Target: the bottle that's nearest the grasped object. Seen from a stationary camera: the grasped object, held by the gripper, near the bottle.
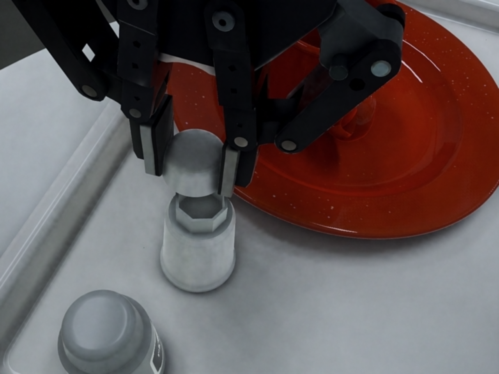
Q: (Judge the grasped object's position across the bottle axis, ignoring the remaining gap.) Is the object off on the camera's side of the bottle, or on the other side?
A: the other side
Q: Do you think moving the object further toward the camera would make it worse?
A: No
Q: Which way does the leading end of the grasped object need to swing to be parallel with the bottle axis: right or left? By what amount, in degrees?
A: 0 deg
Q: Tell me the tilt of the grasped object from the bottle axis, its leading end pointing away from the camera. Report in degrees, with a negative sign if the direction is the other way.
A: 0
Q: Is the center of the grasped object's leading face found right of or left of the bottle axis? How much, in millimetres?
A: 3.7 mm left
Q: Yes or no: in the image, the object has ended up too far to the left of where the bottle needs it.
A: Yes
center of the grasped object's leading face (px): (195, 169)
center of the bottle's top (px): (201, 198)
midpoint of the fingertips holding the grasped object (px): (193, 172)
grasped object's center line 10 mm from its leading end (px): (195, 156)
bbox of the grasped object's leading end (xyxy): [161, 143, 227, 197]
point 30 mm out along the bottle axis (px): (203, 161)
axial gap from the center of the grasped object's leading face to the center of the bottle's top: 4.5 mm
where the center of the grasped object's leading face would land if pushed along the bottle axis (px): (195, 174)
